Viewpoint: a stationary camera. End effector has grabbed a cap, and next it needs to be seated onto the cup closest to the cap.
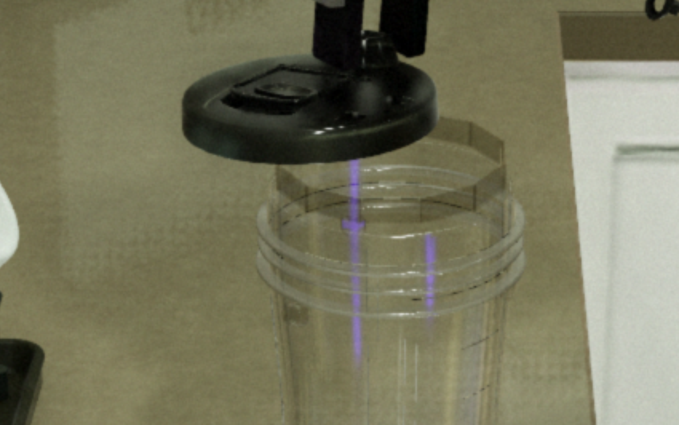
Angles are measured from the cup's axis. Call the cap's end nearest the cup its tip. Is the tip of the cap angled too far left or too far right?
Too far right
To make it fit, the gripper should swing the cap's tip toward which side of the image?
Left
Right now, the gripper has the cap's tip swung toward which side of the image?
Right
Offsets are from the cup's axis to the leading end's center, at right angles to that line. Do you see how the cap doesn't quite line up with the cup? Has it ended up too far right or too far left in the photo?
It's ended up too far left.
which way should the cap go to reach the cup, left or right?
right
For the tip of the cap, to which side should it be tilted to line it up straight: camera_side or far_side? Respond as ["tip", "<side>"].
["tip", "far_side"]
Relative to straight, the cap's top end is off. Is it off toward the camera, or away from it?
away
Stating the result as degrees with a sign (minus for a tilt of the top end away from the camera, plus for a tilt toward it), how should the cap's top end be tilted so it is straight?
+4°
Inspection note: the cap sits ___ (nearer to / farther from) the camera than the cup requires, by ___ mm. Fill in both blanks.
Farther from, 6.9 mm
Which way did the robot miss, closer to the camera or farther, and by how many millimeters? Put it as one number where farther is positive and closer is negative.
+6.9 mm
